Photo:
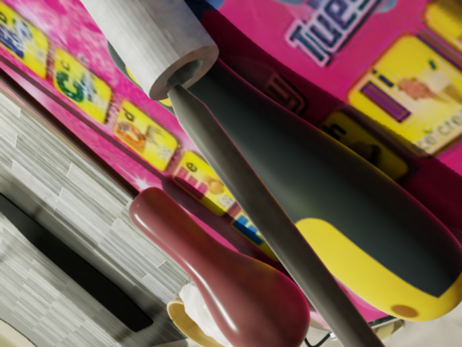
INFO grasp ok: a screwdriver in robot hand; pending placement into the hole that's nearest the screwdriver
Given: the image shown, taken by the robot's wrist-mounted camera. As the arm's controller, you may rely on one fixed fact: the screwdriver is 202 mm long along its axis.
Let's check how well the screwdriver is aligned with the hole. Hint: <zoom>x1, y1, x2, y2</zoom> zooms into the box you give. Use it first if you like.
<zoom>70, 50, 220, 200</zoom>
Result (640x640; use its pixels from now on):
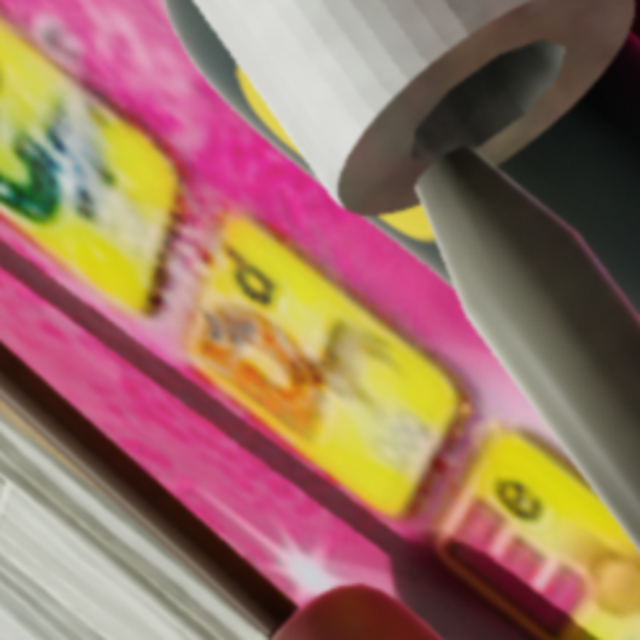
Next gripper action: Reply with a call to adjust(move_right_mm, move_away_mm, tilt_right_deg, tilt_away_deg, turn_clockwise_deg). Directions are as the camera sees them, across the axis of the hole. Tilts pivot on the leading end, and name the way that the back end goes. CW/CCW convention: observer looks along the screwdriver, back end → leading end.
adjust(3.4, -0.5, -1, -4, 0)
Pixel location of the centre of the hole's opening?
[488, 102]
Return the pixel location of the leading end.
[443, 167]
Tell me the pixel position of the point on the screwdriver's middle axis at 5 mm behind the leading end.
[506, 253]
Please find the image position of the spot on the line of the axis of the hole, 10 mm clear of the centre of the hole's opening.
[612, 275]
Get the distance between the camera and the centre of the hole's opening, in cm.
10.4 cm
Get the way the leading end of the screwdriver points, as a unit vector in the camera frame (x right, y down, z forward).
[-0.59, -0.80, 0.07]
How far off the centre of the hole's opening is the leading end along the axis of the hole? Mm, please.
1.0 mm
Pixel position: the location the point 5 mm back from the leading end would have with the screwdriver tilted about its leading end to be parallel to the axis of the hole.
[504, 253]
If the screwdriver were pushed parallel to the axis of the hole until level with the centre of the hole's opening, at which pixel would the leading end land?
[430, 149]
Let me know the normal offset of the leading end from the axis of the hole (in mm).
3.5 mm
